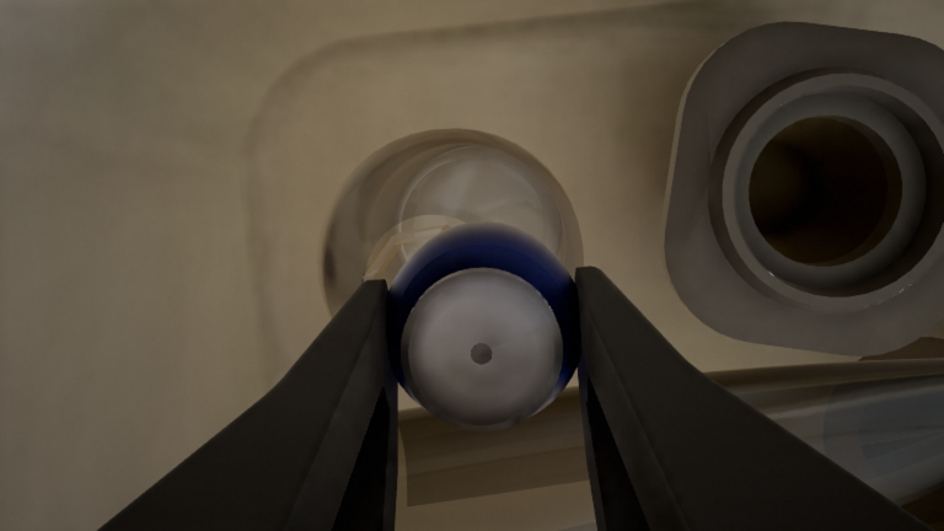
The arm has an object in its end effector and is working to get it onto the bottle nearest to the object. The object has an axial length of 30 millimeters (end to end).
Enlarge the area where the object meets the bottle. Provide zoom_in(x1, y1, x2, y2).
zoom_in(210, 110, 590, 490)
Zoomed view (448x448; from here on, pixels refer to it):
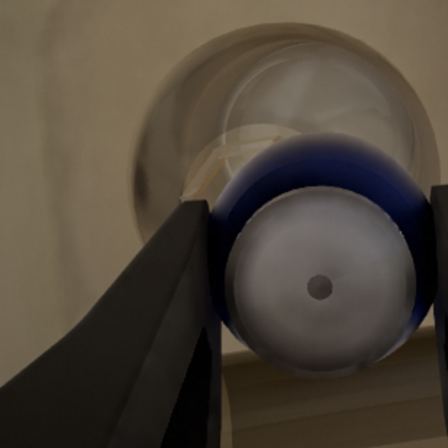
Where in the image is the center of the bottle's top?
[255, 214]
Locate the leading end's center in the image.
[323, 239]
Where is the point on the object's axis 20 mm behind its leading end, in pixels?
[321, 268]
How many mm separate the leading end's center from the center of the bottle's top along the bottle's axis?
Hard to tell from nearly end-on: probably 14 to 31 mm. A look from the side would help.
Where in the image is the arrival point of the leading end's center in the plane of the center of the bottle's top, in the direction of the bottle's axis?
[328, 220]
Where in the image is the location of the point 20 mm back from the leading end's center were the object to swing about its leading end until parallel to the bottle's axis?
[316, 267]
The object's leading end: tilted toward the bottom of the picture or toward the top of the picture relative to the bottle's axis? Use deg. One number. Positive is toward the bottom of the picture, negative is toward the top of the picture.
0
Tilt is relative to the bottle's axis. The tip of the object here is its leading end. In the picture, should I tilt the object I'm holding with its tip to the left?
No
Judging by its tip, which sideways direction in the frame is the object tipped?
Left
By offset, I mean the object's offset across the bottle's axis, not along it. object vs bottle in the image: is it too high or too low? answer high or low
low
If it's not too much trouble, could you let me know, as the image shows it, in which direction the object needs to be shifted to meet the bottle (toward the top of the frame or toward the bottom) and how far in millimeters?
Toward the top of the frame, 1 mm
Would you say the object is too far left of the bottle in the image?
No
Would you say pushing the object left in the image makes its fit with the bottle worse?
No
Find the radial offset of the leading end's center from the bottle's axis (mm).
10
